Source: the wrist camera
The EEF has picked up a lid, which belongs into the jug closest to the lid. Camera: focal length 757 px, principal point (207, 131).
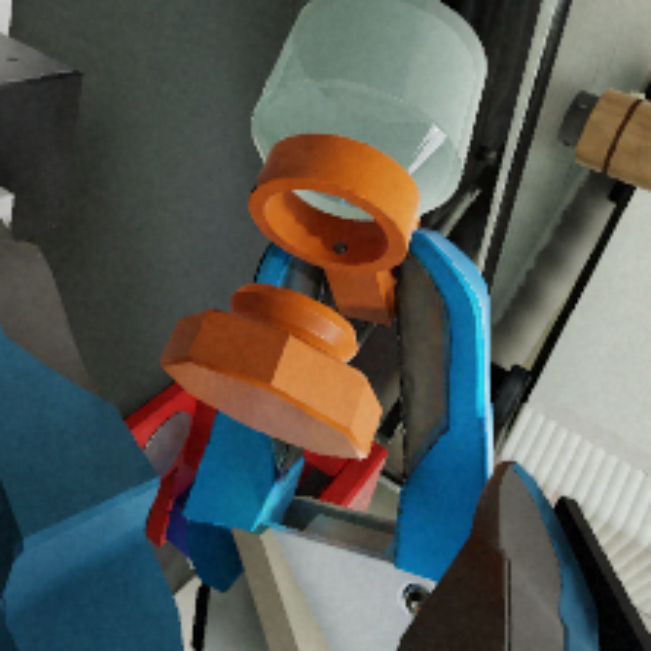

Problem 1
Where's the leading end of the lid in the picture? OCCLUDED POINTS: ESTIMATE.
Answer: (296, 313)
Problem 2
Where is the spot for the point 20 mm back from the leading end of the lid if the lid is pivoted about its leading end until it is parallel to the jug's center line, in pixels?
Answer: (267, 397)
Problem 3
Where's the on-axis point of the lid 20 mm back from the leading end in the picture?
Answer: (263, 398)
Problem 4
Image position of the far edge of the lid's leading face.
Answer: (290, 331)
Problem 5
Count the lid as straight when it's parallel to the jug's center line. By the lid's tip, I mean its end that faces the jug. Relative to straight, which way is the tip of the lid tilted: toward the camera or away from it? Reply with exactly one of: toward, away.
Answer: toward
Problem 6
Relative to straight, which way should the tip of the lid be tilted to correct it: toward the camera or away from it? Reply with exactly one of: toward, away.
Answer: away
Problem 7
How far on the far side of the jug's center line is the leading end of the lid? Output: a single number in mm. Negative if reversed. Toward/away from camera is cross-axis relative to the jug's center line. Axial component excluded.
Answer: -2.0
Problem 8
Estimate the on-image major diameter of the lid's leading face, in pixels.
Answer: 130 px
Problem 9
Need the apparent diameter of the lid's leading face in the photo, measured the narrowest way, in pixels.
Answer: 40 px
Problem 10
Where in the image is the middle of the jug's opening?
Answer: (324, 228)
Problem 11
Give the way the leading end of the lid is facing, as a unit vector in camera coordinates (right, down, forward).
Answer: [0.40, -0.79, 0.46]
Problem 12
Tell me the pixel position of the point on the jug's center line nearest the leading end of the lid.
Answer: (293, 316)
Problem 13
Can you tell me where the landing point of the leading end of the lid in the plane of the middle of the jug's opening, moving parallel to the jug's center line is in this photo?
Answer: (327, 225)
